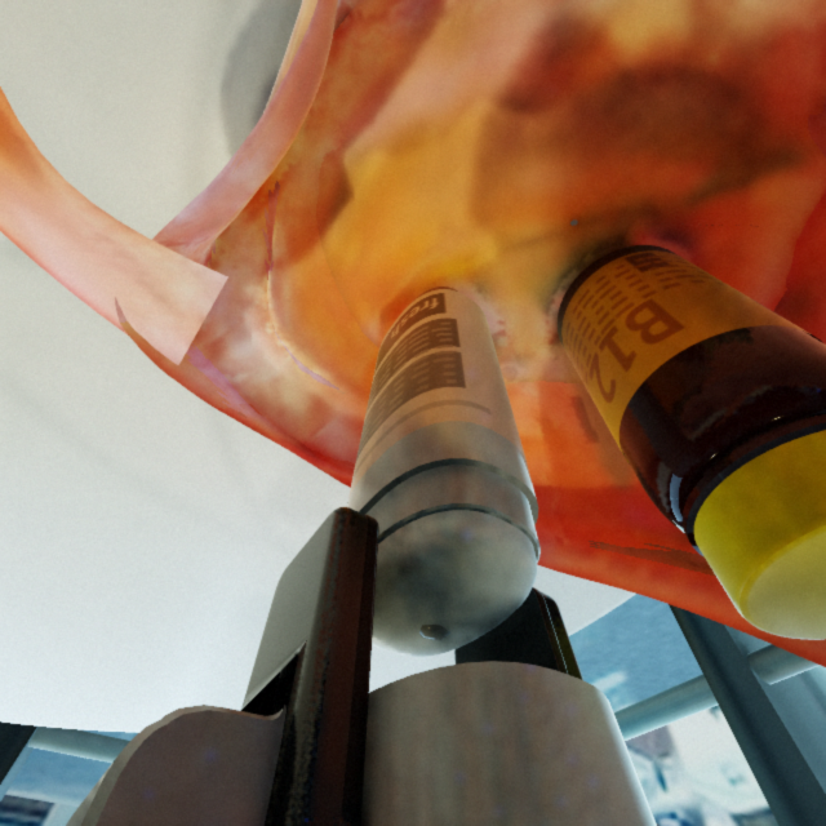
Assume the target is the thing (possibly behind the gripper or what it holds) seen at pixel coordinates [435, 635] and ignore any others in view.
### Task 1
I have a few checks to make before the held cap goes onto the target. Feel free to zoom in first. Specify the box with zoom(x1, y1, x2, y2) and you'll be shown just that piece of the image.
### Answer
zoom(240, 316, 750, 826)
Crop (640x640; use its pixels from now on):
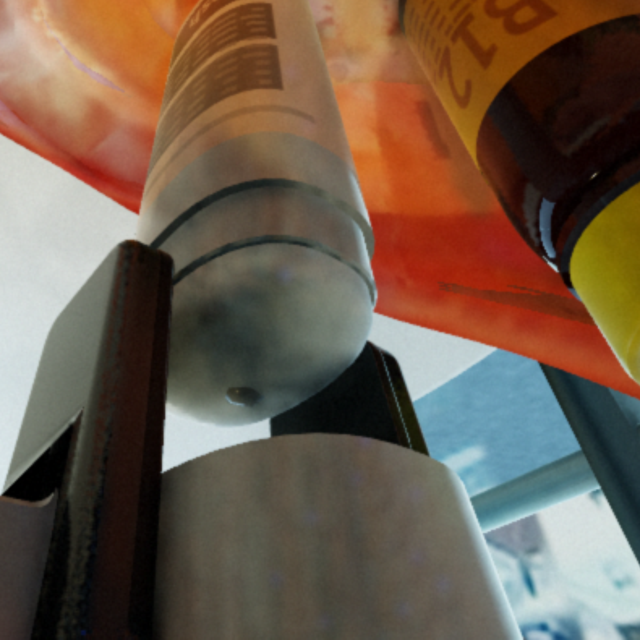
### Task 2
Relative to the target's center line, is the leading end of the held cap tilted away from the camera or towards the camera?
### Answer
Away
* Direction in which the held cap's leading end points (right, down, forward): [-0.04, -0.55, 0.84]
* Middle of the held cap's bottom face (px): (246, 547)
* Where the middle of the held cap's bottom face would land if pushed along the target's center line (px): (243, 378)
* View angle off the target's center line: 63 deg
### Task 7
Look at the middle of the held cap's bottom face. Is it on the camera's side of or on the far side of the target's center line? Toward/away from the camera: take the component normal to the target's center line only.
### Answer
Camera's side
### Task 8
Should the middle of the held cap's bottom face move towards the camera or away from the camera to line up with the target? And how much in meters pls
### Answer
0.0053 m away
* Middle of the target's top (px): (244, 400)
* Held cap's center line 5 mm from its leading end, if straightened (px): (247, 617)
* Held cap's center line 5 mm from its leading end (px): (251, 617)
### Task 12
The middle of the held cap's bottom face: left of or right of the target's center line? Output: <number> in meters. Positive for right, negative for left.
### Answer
-0.0002
